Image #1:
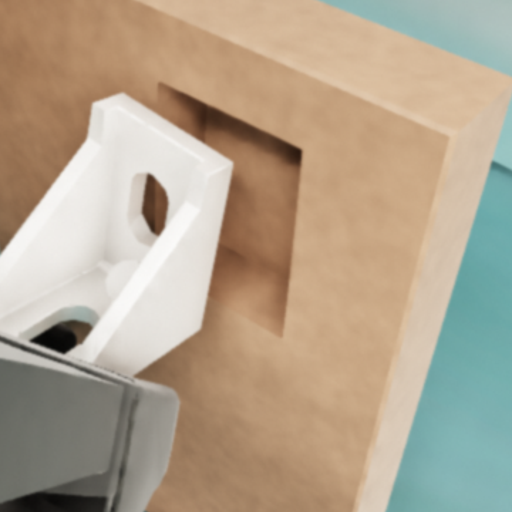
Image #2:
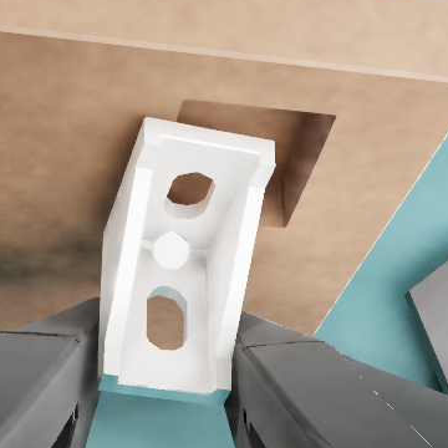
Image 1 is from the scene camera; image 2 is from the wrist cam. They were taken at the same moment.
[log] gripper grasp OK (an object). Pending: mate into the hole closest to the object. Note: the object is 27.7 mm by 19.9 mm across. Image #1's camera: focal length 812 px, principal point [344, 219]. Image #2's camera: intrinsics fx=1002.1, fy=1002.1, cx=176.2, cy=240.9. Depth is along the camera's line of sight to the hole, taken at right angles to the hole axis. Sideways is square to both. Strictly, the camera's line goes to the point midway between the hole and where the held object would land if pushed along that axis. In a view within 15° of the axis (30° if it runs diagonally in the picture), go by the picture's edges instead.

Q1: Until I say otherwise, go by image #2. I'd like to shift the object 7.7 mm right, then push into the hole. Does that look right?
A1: Not yet. Tilt the object's rear end 6 deg away from the camera, pivoting on its leading end. Twist it 5 deg counterclockwise, as seen from its rear end. Then make that move, and slide it straight in.
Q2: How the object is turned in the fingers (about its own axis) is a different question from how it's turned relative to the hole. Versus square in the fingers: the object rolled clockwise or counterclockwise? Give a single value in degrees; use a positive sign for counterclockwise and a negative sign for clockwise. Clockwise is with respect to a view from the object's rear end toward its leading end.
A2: -13
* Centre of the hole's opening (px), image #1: [221, 215]
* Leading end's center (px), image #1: [161, 214]
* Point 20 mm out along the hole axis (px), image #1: [108, 298]
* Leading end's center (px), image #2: [185, 189]
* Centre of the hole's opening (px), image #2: [236, 169]
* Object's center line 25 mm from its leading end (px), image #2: [183, 334]
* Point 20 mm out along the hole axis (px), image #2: [240, 288]
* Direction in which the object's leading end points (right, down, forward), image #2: [0.01, -0.81, 0.59]
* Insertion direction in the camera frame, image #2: [0.01, -0.87, 0.50]
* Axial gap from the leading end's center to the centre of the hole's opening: 3.1 mm
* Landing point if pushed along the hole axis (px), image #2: [185, 172]
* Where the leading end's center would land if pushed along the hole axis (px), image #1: [176, 204]
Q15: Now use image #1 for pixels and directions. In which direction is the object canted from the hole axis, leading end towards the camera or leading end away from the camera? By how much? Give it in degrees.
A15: Away, 4 deg
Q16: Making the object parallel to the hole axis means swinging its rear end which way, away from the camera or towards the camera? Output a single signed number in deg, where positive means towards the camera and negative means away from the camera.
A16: -4
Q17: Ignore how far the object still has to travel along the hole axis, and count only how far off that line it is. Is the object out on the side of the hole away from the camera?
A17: Yes
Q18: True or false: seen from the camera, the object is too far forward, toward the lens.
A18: False
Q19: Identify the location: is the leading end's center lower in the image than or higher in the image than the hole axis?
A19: Higher
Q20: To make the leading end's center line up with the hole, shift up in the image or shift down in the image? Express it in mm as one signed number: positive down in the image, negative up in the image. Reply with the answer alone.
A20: +4.6
